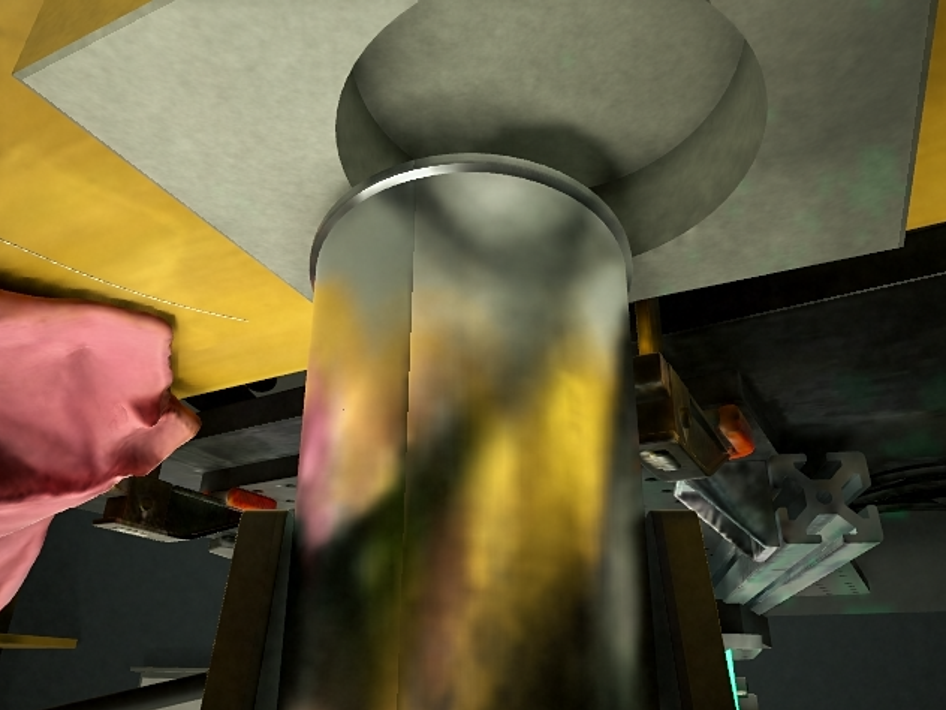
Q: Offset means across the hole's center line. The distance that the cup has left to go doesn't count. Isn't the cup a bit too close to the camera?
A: No
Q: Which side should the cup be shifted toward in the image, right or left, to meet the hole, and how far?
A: Right, 13.6 mm
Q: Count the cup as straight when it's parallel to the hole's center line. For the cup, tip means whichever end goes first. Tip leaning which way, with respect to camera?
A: Away from the camera.
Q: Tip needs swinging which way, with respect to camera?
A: Toward the camera.
